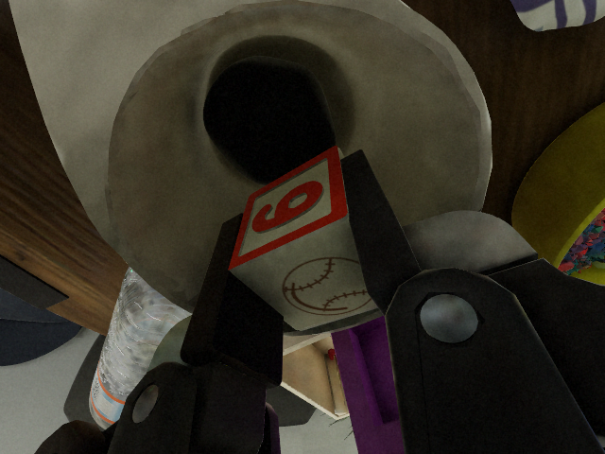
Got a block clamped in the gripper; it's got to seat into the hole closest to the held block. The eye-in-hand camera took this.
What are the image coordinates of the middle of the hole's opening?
[403, 350]
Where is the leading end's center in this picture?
[341, 272]
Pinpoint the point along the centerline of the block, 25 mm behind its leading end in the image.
[294, 216]
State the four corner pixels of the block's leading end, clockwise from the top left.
[300, 254], [379, 221], [405, 300], [298, 332]
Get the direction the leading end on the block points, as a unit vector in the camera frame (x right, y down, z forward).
[0.54, 0.64, 0.54]
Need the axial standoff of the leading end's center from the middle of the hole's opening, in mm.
39.9 mm
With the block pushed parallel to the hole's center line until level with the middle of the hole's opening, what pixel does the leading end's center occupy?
[388, 331]
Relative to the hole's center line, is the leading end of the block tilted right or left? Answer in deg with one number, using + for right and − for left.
+1
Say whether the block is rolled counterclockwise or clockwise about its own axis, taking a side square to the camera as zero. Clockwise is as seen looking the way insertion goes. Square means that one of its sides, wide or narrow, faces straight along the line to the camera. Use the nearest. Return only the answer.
Clockwise
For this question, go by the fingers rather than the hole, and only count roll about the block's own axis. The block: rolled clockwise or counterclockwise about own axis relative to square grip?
Clockwise
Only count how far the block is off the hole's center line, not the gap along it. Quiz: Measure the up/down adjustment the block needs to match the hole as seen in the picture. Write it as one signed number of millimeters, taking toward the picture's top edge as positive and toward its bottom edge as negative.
-8.2 mm
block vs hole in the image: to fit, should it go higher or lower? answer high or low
low
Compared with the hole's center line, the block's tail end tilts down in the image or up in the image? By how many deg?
0°
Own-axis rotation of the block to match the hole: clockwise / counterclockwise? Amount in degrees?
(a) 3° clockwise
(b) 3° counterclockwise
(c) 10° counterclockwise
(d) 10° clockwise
c
